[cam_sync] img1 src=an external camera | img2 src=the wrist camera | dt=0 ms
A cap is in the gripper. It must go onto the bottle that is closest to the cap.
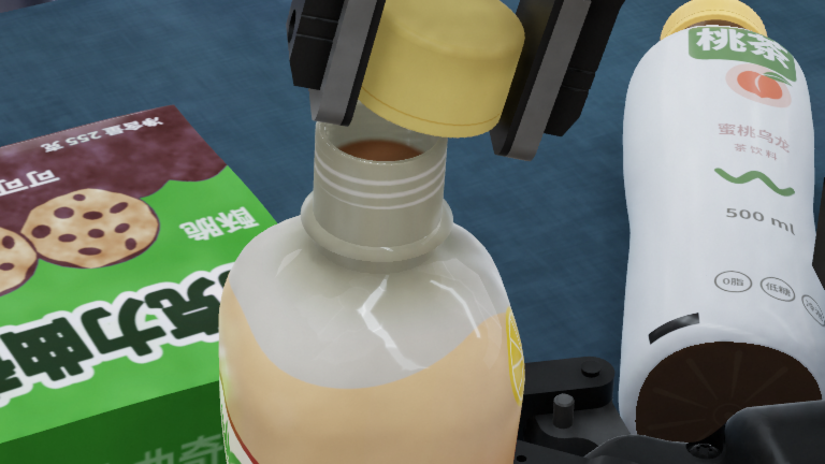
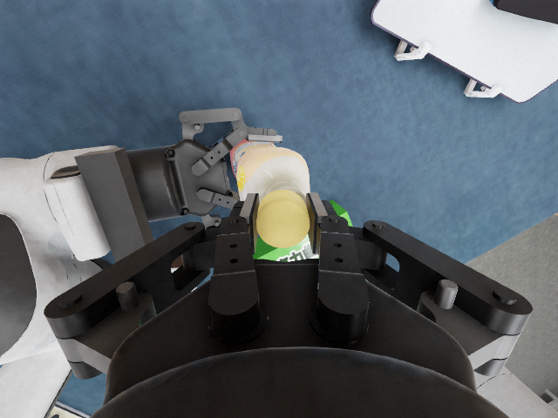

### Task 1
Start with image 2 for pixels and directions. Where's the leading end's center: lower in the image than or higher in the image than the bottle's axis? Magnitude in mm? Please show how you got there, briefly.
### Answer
Leading end at (282, 212), bottle at (290, 208)
Gap along the axis ≈ 8.5 mm
Pushed straight on, it lands at (279, 207)
Its miss has a component of 2.0 px toward the top of the picture
Scale that way ≈ 1.41 px/mm
Offset = 2.0 / 1.41 = 1.4 mm
=> 1.4 mm higher
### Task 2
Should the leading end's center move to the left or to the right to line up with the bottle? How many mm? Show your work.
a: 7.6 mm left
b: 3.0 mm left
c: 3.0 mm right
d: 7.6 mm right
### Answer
Leading end at (282, 212), bottle at (290, 208)
Gap along the axis ≈ 8.5 mm
Pushed straight on, it lands at (279, 207)
Its miss has a component of 11.1 px to the left
Scale that way ≈ 1.47 px/mm
Offset = 11.1 / 1.47 = 7.6 mm
=> d
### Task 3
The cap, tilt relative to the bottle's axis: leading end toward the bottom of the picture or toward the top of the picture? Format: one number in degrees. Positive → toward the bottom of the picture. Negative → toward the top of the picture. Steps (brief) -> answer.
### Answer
Leading end at (282, 212)
10 mm back along its center line: (282, 219)
If it were straight, that would be at (286, 218)
The difference has a component of 0.5 px toward the bottom of the picture
At about 1.55 px/mm, that's 0.5 / 1.55 = 0.3 mm
Its rear end leans asin(0.3 / 10) = 2° that way, so its leading end points toward the top of the picture
=> -2
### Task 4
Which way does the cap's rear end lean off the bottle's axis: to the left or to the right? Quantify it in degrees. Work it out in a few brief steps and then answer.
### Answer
Leading end at (282, 212)
10 mm back along its center line: (282, 219)
If it were straight, that would be at (286, 218)
The difference has a component of 3.6 px to the left
At about 1.65 px/mm, that's 3.6 / 1.65 = 2.2 mm
Its rear end leans asin(2.2 / 10) = 13° that way, so its leading end points to the right
=> 13 degrees left
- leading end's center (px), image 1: (423, 94)
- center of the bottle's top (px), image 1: (381, 128)
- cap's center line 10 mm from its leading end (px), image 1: (437, 50)
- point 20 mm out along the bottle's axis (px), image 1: (386, 39)
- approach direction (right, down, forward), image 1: [-0.05, 0.82, 0.57]
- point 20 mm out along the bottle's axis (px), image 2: (299, 220)
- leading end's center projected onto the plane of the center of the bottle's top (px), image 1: (421, 132)
